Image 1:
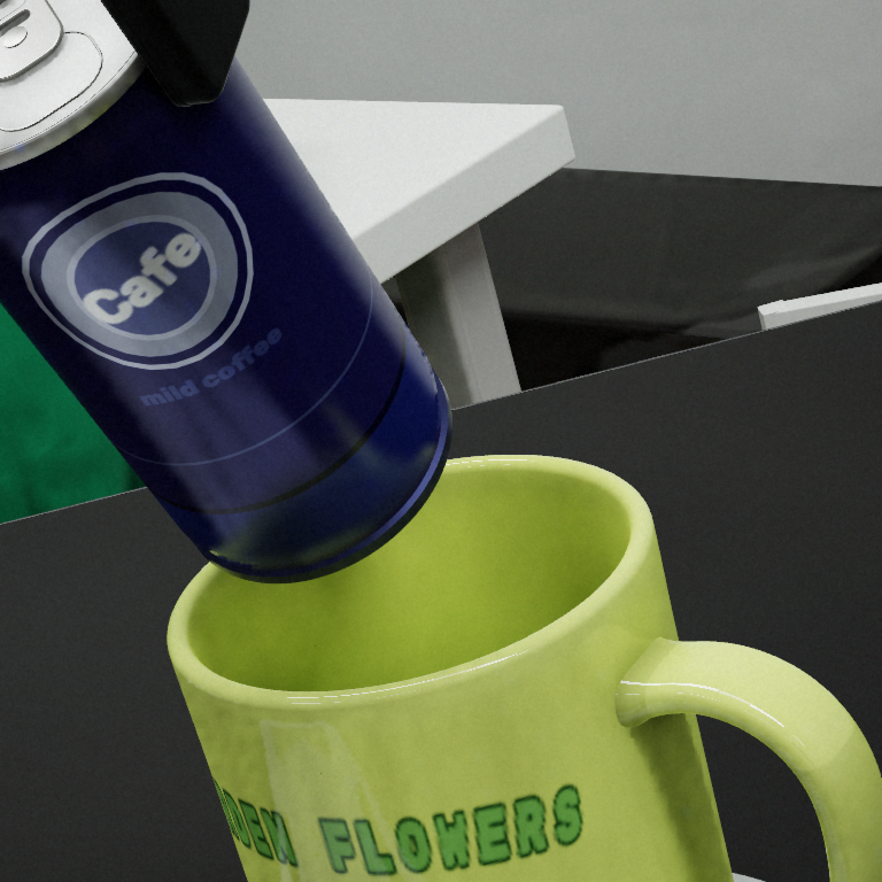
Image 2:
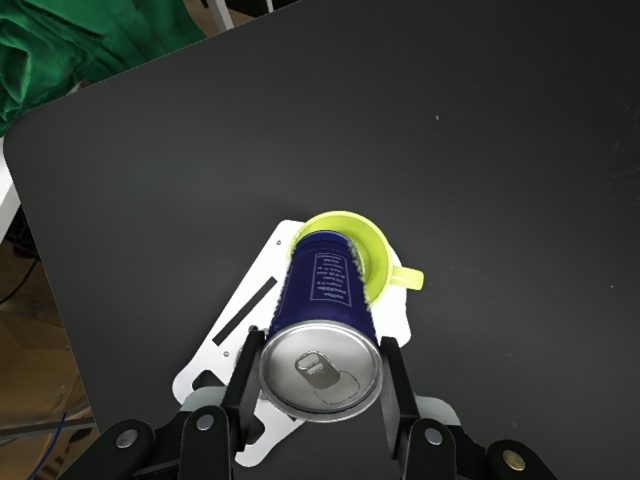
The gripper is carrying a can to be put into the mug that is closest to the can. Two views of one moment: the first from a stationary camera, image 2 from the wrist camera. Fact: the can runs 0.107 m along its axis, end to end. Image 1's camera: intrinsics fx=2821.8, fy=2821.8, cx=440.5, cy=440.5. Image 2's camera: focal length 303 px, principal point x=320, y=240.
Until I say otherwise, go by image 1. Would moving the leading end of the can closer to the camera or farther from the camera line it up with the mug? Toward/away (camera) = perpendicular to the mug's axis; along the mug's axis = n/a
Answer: Closer
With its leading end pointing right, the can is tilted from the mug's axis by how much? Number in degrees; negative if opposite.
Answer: +13.2
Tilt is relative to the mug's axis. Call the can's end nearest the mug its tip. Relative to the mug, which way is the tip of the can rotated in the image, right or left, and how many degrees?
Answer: Right, 13.2 degrees
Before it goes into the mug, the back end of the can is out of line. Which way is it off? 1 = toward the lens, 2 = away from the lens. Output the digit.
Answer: 1
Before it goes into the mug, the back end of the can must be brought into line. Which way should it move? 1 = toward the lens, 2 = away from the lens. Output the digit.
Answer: 2
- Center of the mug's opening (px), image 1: x=406, y=567
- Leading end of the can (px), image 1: x=317, y=461
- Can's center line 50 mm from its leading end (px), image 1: x=186, y=277
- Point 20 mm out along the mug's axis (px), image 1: x=376, y=463
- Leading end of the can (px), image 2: x=325, y=262
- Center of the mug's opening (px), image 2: x=339, y=263
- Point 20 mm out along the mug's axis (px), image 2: x=340, y=262
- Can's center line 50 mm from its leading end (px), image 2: x=323, y=299
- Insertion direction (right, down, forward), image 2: [0.02, 0.11, 0.99]
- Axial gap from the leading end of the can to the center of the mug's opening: 21.0 mm
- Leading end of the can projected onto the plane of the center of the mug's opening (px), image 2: x=325, y=263
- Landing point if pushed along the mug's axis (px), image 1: x=348, y=569
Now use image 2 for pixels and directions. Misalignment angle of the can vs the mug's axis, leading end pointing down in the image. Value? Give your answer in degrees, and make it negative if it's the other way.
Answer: -27.1
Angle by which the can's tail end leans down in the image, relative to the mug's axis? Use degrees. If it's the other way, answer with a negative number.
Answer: +27.1
